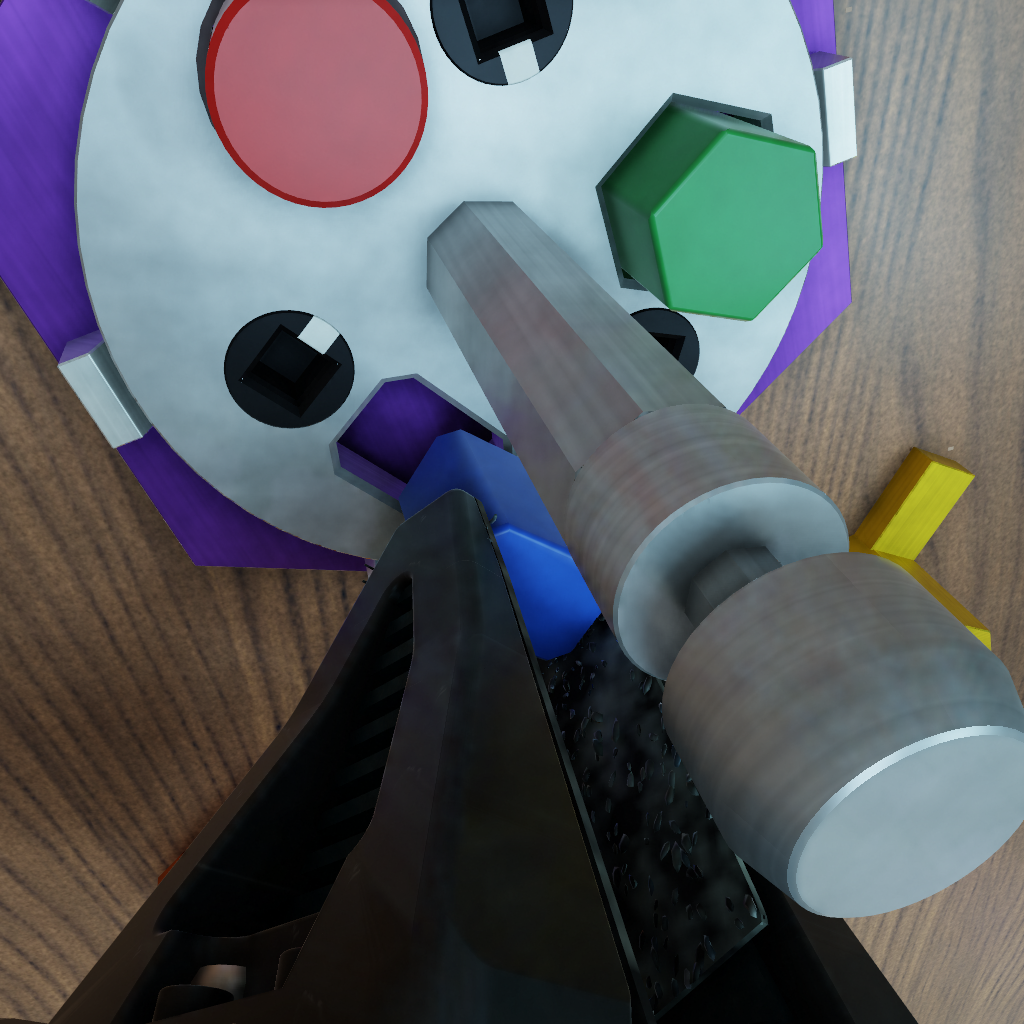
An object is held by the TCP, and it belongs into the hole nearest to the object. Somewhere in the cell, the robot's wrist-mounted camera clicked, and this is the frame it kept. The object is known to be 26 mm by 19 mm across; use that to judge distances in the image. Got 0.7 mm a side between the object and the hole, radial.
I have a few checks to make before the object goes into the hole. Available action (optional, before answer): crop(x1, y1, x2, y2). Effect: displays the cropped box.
crop(270, 180, 760, 670)
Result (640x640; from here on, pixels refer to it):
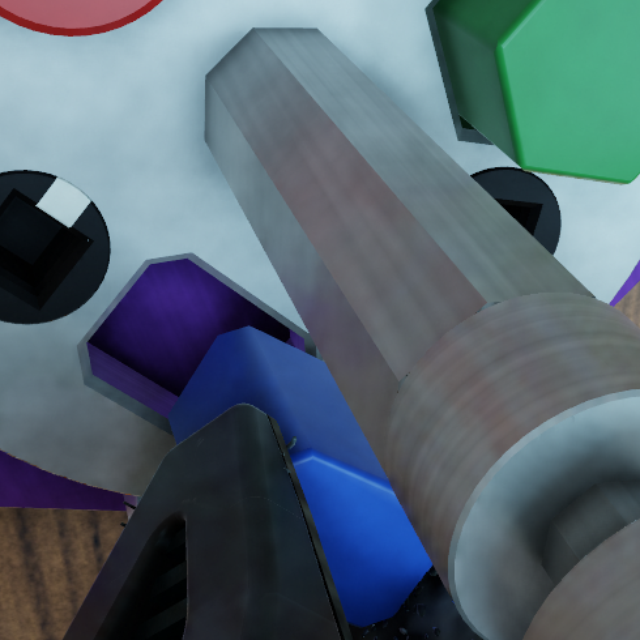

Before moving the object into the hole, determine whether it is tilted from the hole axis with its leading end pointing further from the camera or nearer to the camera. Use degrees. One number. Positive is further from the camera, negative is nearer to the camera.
1
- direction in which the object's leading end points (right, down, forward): [-0.27, -0.51, 0.82]
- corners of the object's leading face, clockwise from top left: [228, 312], [385, 388], [311, 494], [154, 429]

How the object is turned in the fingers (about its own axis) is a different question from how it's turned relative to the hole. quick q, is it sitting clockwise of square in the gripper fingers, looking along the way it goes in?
no

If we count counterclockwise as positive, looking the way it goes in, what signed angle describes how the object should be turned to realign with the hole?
-8°

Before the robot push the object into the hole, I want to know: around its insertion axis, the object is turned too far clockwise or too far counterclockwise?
Too far counterclockwise
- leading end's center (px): [272, 408]
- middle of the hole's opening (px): [201, 360]
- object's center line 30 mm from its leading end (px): [335, 537]

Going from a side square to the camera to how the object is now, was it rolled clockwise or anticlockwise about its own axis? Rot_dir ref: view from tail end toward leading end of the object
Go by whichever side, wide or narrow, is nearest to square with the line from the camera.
anticlockwise

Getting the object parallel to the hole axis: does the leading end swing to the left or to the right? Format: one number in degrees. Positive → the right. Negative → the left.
1

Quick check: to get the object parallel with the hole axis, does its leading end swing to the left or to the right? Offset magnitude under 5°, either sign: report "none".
none
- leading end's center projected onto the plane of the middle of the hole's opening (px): [267, 397]

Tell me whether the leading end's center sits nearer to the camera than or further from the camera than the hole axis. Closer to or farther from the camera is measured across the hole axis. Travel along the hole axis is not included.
further

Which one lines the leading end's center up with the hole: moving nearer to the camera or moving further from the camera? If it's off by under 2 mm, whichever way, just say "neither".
nearer
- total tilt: 2°
